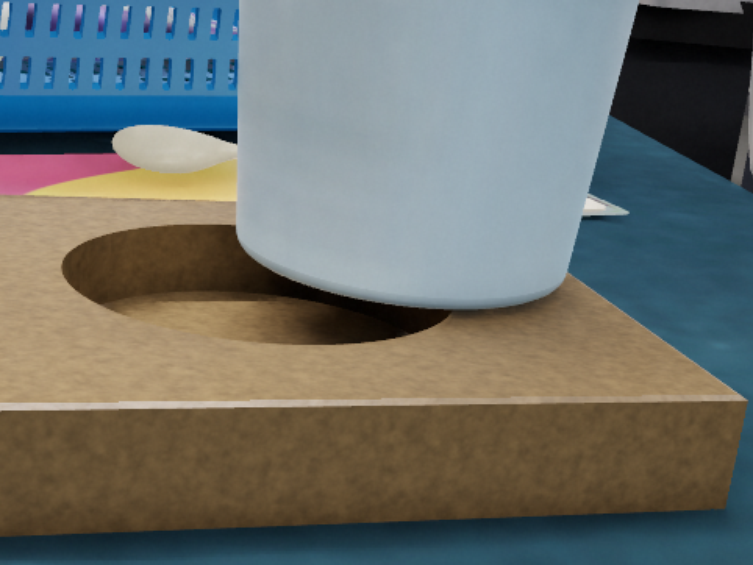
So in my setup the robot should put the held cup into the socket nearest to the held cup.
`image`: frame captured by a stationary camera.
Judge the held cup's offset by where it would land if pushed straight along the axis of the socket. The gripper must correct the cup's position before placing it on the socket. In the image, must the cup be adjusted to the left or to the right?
To the left
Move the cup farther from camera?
No
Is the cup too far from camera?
Yes
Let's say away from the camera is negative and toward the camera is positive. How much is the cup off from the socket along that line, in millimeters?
-18.5 mm
